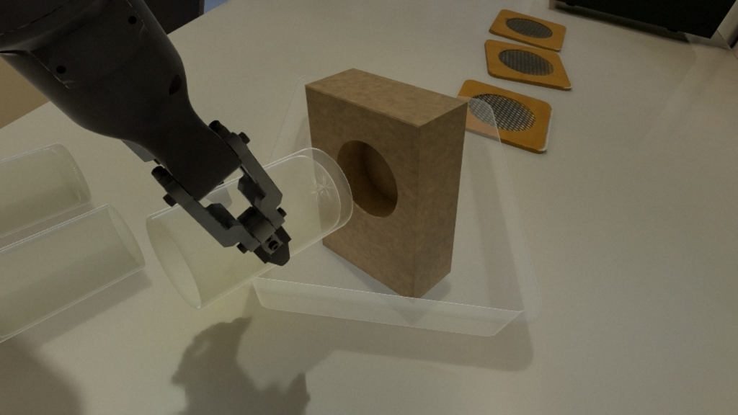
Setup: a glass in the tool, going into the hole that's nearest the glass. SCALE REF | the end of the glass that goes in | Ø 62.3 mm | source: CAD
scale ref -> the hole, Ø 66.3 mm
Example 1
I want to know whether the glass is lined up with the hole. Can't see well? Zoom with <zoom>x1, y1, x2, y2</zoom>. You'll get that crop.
<zoom>150, 20, 520, 390</zoom>
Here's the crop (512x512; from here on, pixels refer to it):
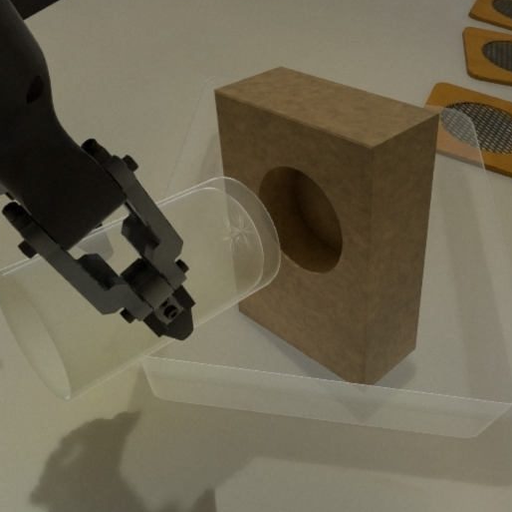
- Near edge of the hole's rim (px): (331, 204)
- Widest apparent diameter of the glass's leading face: 113 px
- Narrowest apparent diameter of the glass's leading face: 59 px
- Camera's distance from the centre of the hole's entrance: 35.7 cm
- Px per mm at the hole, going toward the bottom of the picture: 1.8
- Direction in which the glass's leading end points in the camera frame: [0.70, -0.41, 0.58]
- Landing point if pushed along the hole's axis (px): (292, 204)
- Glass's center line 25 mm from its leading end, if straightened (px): (206, 250)

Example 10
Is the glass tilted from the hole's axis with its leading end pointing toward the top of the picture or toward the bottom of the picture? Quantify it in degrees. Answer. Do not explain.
Down, 1 deg

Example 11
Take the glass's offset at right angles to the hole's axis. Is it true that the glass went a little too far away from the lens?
No
